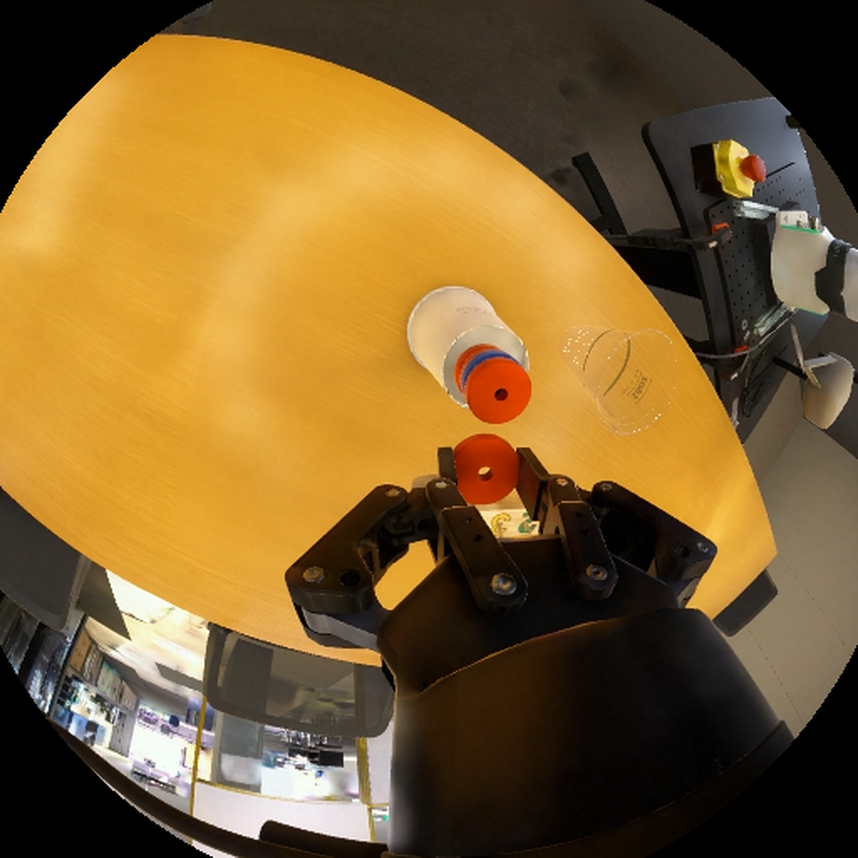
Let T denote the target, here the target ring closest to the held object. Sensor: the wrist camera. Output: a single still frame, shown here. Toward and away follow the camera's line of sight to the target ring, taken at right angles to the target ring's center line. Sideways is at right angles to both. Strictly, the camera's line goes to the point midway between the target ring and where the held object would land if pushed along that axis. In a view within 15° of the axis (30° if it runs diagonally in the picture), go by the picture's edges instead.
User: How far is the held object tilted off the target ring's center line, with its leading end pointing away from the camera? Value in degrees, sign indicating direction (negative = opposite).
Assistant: 13
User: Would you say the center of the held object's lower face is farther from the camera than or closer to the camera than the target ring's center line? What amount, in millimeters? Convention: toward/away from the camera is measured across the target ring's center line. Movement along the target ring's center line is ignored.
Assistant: 19 mm farther
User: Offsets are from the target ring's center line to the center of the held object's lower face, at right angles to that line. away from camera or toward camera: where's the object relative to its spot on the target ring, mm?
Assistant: away from camera, 19 mm
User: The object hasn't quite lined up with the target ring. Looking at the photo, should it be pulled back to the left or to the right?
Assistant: It should be pulled back to the right.
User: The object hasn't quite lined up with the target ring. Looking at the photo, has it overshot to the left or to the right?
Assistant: It has overshot to the left.
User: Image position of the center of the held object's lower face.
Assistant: (482, 466)
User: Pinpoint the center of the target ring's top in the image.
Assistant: (501, 395)
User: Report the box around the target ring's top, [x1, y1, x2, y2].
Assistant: [468, 362, 532, 424]
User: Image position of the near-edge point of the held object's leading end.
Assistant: (464, 437)
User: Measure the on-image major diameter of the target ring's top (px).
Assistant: 68
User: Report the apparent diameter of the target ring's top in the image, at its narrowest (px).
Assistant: 59
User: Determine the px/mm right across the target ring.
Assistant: 1.8
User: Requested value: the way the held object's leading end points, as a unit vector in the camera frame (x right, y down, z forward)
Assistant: [-0.02, -0.31, 0.95]
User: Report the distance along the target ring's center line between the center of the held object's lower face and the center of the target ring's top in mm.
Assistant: 21 mm
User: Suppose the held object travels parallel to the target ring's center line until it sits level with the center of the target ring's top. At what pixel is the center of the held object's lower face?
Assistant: (473, 445)
